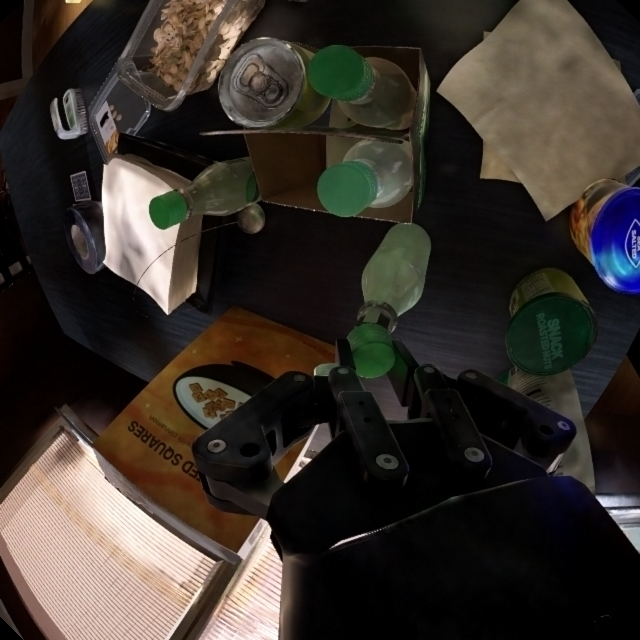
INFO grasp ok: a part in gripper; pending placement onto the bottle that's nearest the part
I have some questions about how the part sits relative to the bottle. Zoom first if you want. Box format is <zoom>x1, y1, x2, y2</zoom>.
<zoom>310, 290, 410, 390</zoom>
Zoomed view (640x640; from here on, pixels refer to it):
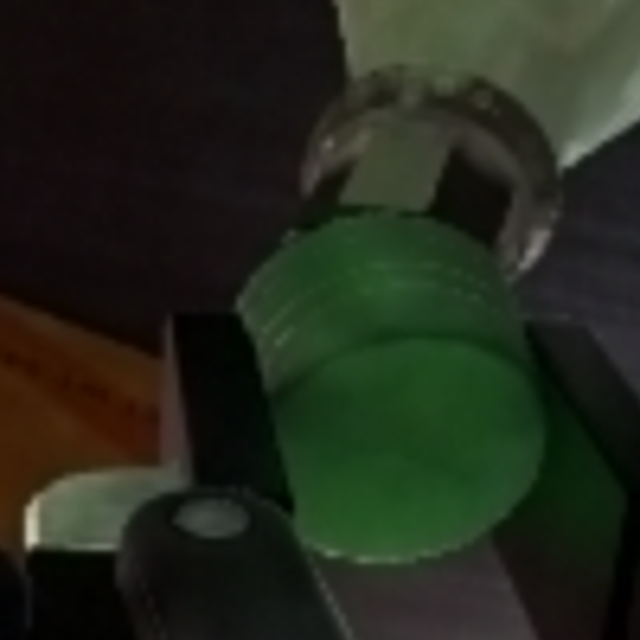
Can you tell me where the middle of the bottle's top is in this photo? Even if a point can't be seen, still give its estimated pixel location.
(383, 294)
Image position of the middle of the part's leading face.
(369, 325)
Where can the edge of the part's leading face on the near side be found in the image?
(411, 206)
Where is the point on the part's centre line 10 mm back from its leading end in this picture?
(387, 394)
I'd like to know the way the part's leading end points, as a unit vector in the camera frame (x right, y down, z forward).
[-0.03, -0.53, 0.85]
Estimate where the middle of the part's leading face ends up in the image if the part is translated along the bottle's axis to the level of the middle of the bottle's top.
(384, 290)
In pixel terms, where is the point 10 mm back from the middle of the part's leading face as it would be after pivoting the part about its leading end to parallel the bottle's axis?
(338, 395)
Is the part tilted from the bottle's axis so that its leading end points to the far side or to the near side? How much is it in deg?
10 deg to the far side
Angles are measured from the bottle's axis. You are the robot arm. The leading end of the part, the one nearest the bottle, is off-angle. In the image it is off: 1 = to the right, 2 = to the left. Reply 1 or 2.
2
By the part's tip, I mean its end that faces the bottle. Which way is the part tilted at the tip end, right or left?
Left
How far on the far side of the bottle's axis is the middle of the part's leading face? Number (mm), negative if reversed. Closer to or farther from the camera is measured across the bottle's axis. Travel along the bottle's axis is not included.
-0.4
